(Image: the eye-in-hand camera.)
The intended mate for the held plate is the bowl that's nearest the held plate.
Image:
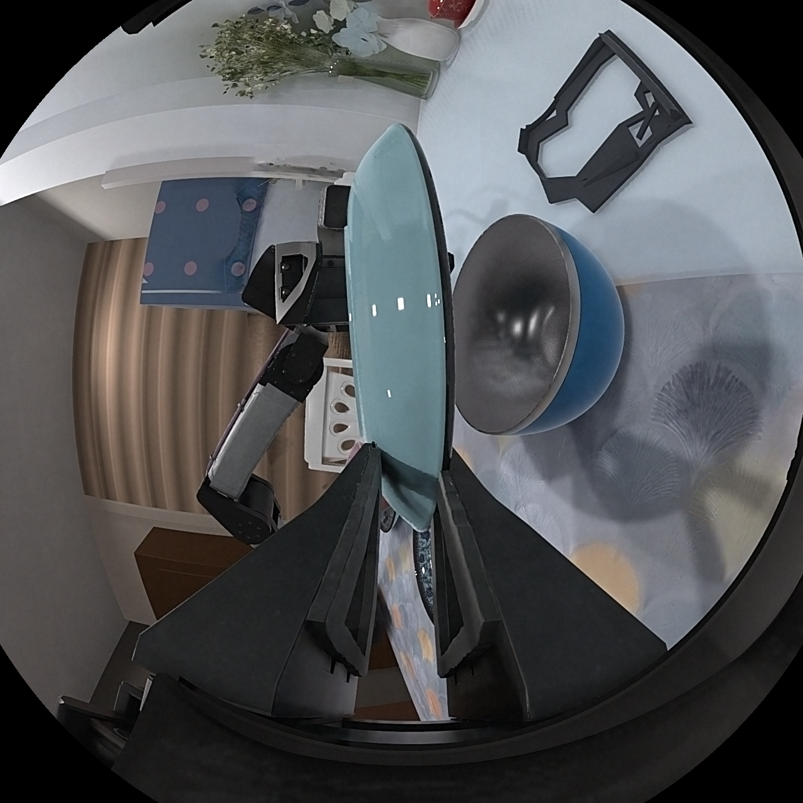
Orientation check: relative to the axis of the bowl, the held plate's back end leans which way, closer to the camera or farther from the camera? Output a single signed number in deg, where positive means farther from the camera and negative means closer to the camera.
6.2

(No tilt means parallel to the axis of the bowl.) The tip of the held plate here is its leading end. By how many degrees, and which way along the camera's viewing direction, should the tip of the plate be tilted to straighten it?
6.2° away from the camera

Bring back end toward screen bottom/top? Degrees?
Toward screen top, 11.1°

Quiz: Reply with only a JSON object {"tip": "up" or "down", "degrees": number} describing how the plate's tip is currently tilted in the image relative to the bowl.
{"tip": "up", "degrees": 11.1}

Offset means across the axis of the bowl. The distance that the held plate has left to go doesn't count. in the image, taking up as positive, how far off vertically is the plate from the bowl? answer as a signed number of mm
-11.3 mm

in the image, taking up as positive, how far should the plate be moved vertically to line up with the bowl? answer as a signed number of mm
+11.3 mm

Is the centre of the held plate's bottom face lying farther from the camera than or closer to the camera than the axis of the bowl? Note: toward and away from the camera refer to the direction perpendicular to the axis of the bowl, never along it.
Closer

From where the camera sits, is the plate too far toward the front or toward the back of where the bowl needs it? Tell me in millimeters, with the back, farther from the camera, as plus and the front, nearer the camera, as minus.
-6.8 mm
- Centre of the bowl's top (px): (491, 321)
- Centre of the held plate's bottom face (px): (396, 328)
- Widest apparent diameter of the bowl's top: 224 px
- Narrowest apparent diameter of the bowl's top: 121 px
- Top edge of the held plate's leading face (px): (386, 150)
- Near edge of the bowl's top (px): (569, 333)
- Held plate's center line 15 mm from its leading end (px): (364, 330)
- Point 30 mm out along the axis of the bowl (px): (440, 311)
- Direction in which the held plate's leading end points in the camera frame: [0.99, -0.09, 0.13]
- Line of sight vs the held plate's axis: 82.5 deg
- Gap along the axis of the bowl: 53.3 mm
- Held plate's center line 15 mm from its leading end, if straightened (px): (364, 324)
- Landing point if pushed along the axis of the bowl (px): (494, 343)
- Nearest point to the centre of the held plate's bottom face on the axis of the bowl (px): (396, 304)
